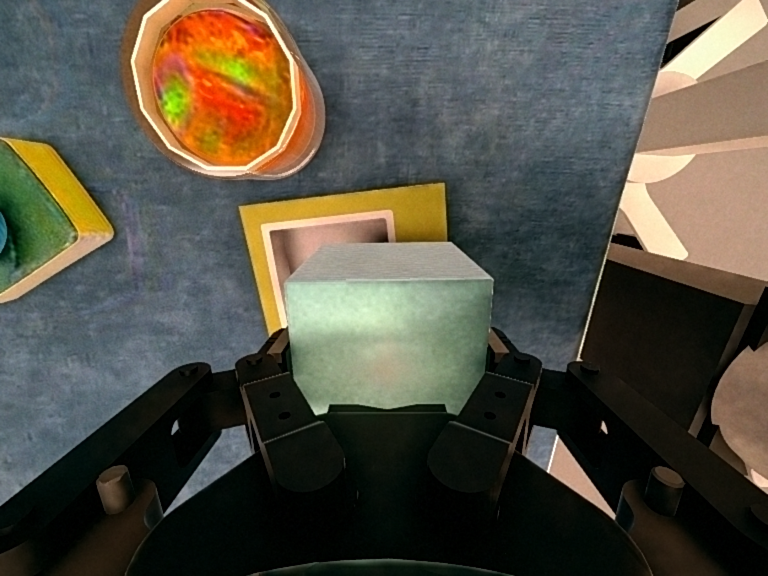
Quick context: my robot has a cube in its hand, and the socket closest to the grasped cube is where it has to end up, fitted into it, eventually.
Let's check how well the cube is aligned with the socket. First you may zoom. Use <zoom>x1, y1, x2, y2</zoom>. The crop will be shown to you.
<zoom>160, 80, 590, 510</zoom>
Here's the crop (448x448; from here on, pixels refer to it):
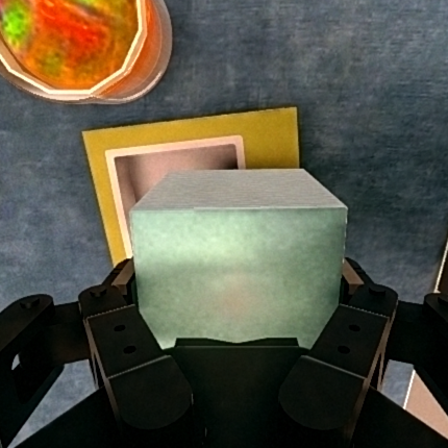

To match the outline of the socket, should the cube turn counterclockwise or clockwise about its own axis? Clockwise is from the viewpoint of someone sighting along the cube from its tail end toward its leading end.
counterclockwise

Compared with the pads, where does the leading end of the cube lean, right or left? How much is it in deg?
left, 0.3 degrees

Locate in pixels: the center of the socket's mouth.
[183, 210]

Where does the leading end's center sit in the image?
[236, 234]

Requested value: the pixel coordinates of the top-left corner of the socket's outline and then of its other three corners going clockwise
[111, 157], [235, 143], [248, 259], [136, 270]

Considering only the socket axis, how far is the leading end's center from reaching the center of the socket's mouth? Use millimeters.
25.6 mm

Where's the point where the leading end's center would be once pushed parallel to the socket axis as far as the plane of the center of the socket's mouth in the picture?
[235, 220]

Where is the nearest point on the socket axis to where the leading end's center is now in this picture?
[176, 223]

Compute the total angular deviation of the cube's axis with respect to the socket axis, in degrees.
0.4 degrees
